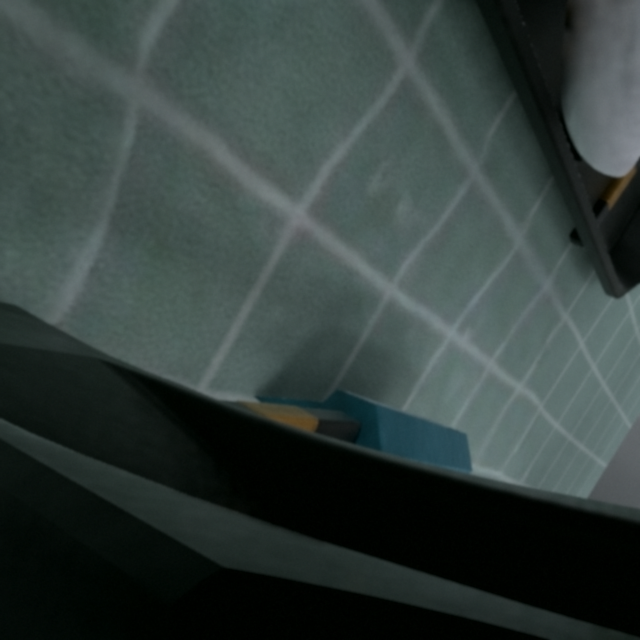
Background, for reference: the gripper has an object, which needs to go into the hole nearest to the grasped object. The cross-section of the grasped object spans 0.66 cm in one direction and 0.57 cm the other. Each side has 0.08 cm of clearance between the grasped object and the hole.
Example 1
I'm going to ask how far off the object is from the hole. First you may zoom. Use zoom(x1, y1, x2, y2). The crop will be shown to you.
zoom(300, 390, 420, 510)
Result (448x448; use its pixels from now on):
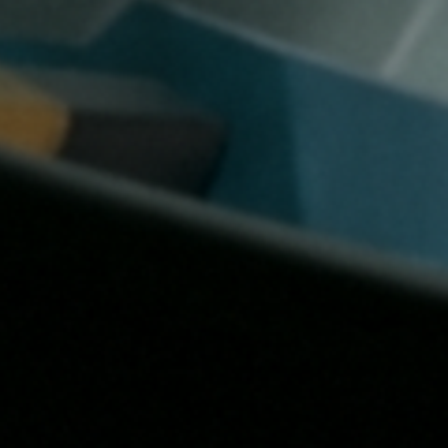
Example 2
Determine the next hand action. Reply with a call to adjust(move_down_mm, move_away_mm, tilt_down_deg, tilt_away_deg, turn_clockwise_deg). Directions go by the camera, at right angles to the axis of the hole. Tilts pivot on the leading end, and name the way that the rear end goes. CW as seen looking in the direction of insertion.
adjust(1.0, 2.5, -5, 2, -6)
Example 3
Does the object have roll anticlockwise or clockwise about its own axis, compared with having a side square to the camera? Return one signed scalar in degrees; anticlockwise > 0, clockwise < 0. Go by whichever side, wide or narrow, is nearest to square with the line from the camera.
-25
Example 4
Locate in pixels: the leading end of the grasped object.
(169, 154)
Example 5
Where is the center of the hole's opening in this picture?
(154, 169)
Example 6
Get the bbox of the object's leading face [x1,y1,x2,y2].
[103, 76, 236, 233]
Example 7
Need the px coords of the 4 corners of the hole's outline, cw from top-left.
(127, 75), (237, 122), (182, 267), (73, 216)
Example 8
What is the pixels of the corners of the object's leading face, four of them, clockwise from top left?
(153, 76), (236, 123), (185, 233), (103, 184)
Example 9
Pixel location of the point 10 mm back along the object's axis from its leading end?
(79, 150)
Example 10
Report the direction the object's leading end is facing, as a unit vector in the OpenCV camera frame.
[0.48, 0.16, 0.86]
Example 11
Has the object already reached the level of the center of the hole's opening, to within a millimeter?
No
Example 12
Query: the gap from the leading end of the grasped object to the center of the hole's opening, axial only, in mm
3.4 mm
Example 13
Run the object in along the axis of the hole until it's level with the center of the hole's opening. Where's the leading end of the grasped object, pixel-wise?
(198, 160)
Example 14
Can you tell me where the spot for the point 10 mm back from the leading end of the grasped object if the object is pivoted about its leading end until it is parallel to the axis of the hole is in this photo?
(75, 132)
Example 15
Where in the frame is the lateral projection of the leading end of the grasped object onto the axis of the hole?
(124, 163)
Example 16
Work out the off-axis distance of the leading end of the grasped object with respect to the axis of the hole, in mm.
2.7 mm
